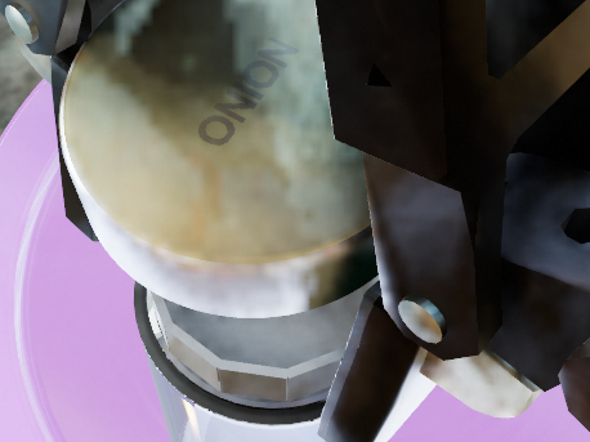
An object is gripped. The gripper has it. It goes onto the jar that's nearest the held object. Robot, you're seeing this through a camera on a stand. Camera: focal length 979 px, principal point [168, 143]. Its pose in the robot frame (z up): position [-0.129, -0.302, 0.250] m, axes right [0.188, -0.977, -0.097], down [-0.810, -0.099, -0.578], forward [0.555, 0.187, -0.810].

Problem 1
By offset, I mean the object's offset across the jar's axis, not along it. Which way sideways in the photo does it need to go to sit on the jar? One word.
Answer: right
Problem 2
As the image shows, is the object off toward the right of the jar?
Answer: No
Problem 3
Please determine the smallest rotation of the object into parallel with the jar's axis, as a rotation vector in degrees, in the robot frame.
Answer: [1, 3, 0]
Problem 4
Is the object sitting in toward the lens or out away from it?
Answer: in
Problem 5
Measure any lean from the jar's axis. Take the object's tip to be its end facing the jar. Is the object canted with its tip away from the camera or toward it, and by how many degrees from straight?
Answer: Tip away from the camera, 2°
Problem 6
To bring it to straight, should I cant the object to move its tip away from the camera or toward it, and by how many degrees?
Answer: Tip toward the camera, 2°
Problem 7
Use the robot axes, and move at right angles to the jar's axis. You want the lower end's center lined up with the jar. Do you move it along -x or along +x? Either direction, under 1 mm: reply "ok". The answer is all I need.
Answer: +x
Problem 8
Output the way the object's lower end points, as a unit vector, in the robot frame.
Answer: [0.05, -0.03, -1.00]
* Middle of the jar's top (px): [269, 257]
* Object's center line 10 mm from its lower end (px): [248, 106]
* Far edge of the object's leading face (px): [249, 16]
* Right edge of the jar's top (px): [398, 254]
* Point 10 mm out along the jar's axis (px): [268, 222]
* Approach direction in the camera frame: [0.10, 0.58, 0.81]
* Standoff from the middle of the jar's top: 29.3 mm
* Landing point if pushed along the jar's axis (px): [259, 266]
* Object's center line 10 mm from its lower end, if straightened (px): [251, 103]
